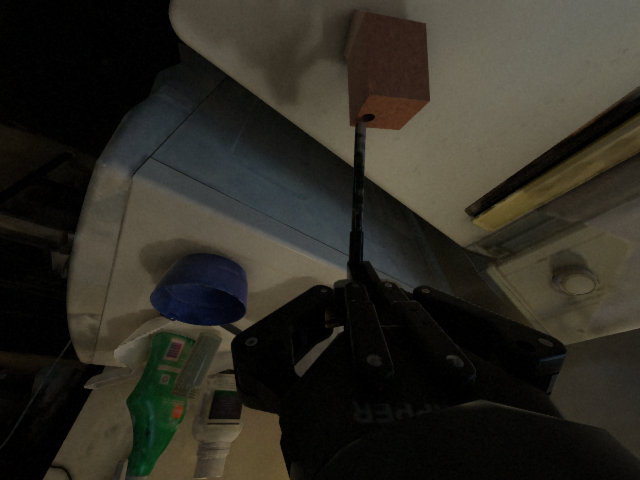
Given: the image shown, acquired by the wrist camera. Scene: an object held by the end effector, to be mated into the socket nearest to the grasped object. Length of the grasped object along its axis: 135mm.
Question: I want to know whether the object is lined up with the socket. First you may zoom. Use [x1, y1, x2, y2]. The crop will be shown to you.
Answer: [310, 100, 410, 200]
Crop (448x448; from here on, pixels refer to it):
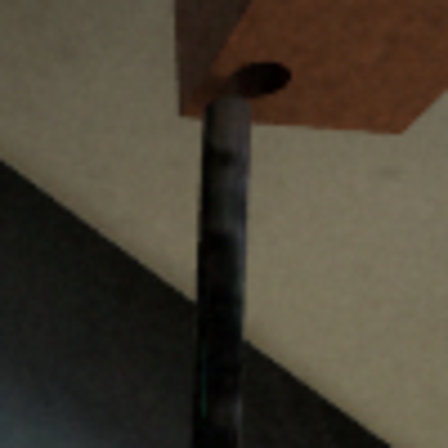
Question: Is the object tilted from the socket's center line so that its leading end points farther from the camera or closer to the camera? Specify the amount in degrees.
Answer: Farther, 3°
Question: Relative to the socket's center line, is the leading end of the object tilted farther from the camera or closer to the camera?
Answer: Farther
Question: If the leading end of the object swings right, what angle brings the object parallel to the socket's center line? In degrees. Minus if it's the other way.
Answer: -4
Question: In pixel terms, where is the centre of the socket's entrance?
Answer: (258, 80)
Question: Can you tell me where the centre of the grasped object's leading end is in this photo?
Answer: (227, 104)
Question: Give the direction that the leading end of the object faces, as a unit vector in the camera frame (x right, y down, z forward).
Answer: [0.04, -1.00, 0.06]
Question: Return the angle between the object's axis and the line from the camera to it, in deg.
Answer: 59°
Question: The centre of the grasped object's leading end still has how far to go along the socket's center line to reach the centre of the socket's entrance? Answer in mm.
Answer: 3.7 mm
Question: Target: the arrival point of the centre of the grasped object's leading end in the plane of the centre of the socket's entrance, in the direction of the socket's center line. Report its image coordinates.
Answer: (226, 84)
